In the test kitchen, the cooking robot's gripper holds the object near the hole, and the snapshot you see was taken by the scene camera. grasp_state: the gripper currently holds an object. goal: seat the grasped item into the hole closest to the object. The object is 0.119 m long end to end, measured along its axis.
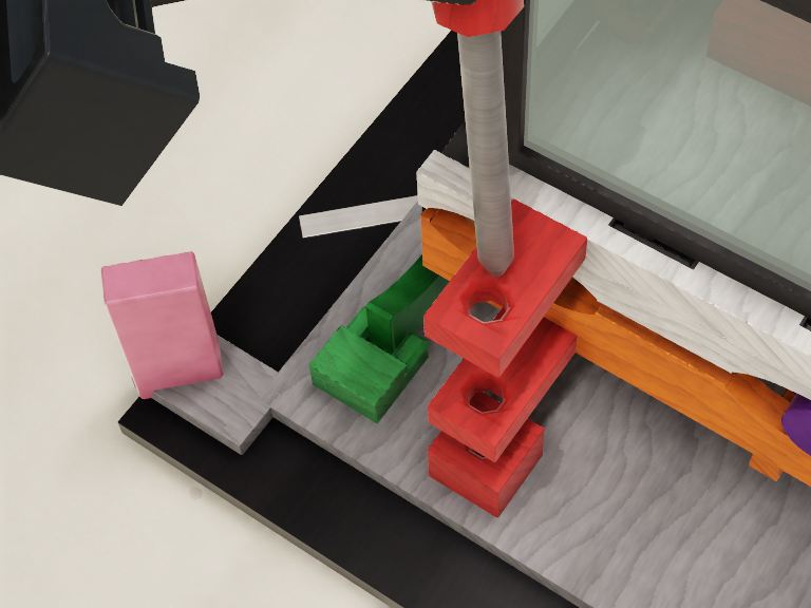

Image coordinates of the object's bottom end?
(497, 271)

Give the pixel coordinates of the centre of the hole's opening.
(487, 301)

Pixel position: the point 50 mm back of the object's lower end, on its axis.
(485, 123)

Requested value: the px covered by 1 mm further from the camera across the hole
3.9

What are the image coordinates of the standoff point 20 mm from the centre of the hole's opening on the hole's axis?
(488, 252)

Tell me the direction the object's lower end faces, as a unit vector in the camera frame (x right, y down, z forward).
[0.09, 0.57, 0.82]

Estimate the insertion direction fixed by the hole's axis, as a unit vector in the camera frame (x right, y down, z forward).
[0.04, 0.51, 0.86]

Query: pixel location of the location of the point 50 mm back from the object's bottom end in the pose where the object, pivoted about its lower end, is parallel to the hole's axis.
(499, 137)

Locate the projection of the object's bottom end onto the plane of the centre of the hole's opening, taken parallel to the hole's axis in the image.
(497, 275)

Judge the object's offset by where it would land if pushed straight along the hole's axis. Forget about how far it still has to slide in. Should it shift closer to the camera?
Yes

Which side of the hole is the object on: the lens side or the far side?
the far side

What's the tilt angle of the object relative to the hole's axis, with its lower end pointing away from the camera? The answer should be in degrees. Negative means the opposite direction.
-4.0

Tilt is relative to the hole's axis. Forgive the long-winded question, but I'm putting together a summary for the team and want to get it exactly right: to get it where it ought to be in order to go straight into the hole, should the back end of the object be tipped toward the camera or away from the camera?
Toward

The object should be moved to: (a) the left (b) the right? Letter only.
a

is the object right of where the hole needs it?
yes

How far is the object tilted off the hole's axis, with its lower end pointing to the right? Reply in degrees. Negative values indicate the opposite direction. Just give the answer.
3.1

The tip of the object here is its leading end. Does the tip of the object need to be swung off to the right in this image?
No.
